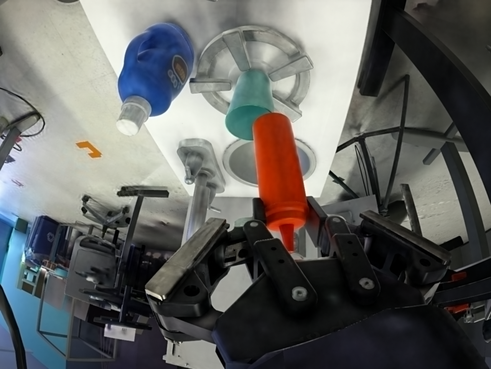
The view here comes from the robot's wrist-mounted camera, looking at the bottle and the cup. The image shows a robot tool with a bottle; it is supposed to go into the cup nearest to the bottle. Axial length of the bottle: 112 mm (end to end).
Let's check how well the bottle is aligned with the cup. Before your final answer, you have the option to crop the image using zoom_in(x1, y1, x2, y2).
zoom_in(160, 20, 410, 270)
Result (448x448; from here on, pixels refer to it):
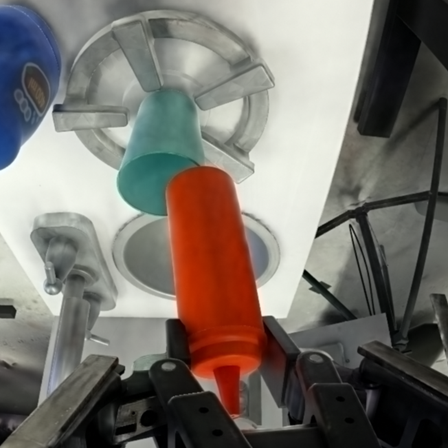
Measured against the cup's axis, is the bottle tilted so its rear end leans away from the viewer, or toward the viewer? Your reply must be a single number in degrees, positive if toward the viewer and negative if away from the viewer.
0
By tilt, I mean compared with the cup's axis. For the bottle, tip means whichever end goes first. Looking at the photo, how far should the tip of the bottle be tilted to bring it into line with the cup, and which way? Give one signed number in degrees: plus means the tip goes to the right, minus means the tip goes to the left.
7°
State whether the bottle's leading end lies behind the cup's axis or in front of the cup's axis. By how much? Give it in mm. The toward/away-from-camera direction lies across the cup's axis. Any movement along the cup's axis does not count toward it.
In front, 5.9 mm
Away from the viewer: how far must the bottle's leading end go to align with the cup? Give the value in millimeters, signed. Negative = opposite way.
5.9
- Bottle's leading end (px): (200, 190)
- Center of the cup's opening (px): (162, 186)
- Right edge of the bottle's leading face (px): (234, 189)
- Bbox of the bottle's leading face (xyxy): [165, 164, 234, 212]
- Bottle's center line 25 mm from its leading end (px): (206, 229)
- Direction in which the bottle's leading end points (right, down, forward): [-0.05, -0.87, 0.49]
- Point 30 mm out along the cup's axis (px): (159, 231)
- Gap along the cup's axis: 7.2 mm
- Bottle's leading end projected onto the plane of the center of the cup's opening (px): (200, 180)
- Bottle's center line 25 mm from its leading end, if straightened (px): (200, 228)
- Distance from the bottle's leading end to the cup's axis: 20.1 mm
